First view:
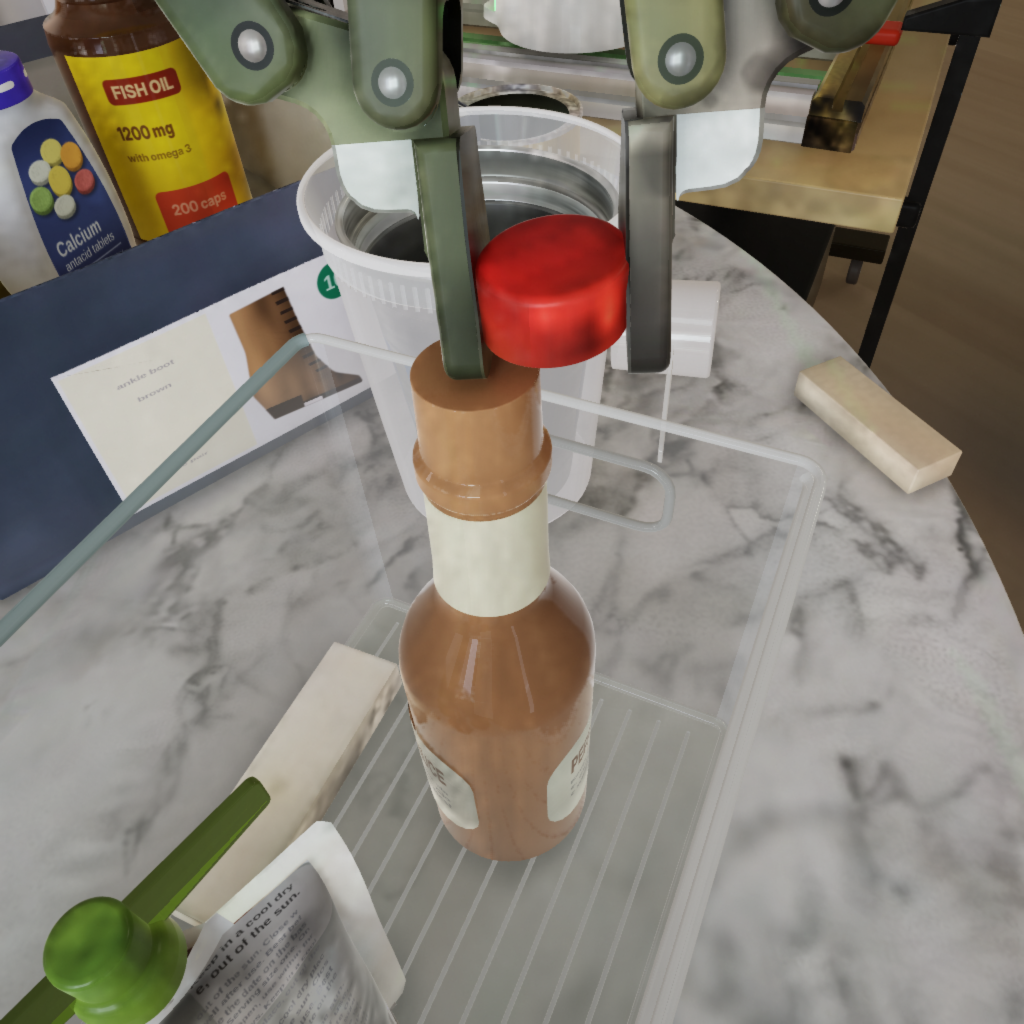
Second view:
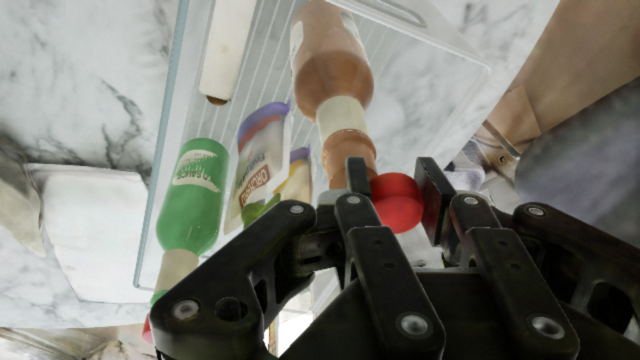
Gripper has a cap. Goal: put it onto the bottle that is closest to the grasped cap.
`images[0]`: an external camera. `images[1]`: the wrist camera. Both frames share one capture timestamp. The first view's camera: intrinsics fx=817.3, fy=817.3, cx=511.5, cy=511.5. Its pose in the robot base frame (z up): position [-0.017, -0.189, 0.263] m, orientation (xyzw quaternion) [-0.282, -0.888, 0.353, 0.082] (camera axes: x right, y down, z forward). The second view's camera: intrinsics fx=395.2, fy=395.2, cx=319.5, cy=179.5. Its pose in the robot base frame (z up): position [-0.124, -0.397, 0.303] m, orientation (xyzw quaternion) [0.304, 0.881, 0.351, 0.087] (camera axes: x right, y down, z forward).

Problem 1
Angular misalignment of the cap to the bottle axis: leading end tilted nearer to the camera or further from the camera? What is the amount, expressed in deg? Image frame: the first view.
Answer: 0 degrees
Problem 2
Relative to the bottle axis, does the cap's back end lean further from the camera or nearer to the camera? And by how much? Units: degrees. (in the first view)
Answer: 0 degrees
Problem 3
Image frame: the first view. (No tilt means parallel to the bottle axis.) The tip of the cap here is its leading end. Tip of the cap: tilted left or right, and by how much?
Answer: Right by 4°
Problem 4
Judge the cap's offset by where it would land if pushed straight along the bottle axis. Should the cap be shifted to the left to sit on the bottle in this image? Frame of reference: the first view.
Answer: Yes
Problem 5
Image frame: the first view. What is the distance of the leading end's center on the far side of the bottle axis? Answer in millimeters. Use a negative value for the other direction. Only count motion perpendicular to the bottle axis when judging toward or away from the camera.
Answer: 0.5
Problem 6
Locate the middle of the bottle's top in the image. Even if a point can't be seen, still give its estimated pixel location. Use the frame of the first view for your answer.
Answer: [474, 368]
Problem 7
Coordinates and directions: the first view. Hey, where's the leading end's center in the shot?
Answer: [555, 320]
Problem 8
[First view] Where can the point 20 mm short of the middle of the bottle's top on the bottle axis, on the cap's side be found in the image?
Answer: [462, 263]
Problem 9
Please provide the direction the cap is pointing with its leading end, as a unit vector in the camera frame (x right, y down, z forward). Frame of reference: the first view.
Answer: [0.12, 0.66, 0.74]
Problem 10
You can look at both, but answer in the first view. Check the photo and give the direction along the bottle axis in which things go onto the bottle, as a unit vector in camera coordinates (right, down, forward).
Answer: [0.05, 0.67, 0.74]
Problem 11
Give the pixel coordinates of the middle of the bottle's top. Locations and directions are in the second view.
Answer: [354, 185]
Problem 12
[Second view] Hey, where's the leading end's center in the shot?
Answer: [389, 194]
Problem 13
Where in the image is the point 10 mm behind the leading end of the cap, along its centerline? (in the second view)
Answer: [392, 211]
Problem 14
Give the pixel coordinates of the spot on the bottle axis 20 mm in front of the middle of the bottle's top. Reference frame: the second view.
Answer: [360, 218]
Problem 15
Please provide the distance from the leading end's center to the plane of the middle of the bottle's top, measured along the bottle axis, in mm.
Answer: 8.3 mm
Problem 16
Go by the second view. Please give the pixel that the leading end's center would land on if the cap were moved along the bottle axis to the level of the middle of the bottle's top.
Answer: [385, 180]
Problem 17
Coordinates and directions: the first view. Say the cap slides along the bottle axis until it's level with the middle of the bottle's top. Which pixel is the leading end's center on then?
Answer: [555, 361]
